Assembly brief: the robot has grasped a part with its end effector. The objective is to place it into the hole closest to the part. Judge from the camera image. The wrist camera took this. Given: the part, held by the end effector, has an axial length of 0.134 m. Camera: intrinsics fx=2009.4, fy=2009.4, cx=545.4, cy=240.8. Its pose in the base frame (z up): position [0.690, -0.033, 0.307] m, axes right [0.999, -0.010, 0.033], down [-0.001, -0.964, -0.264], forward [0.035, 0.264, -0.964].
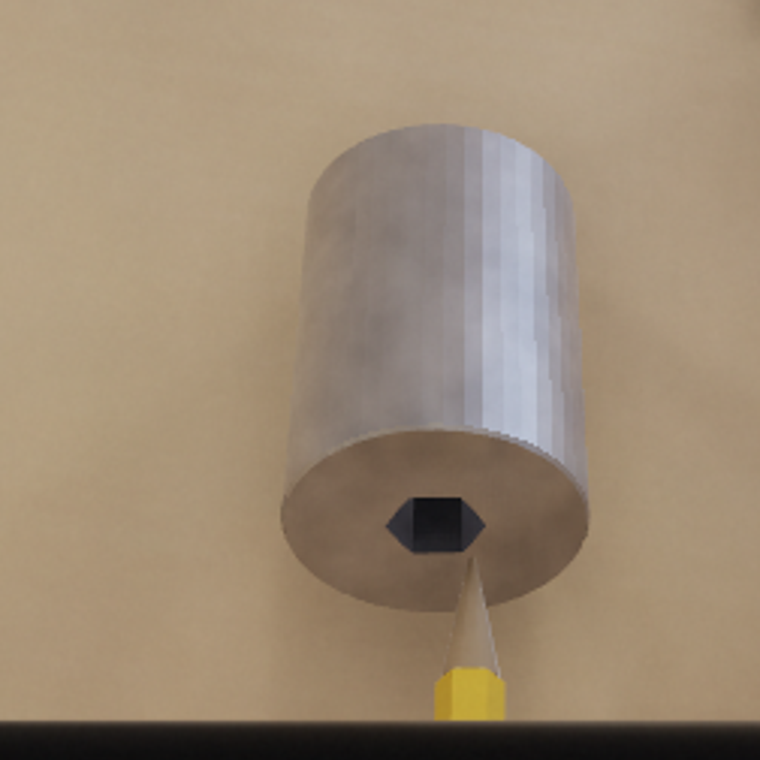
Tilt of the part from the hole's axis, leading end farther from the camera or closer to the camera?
Closer

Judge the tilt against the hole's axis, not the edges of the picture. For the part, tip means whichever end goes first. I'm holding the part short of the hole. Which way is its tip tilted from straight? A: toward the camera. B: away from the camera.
A

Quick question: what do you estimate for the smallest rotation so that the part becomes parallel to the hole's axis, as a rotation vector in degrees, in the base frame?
[-5, 0, 1]

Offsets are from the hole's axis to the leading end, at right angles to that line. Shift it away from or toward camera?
Away

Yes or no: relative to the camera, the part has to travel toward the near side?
No

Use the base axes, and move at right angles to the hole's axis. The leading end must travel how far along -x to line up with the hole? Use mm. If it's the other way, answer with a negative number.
4.4

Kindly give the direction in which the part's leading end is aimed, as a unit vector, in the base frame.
[0.01, 0.91, -0.41]

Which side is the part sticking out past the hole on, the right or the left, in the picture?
right
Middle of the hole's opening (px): [435, 525]
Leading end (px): [472, 558]
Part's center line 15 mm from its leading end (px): [470, 673]
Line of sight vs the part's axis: 59 degrees
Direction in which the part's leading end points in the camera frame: [-0.01, -0.77, 0.64]
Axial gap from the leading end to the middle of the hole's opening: 7.6 mm
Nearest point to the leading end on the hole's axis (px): [435, 577]
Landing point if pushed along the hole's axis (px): [472, 506]
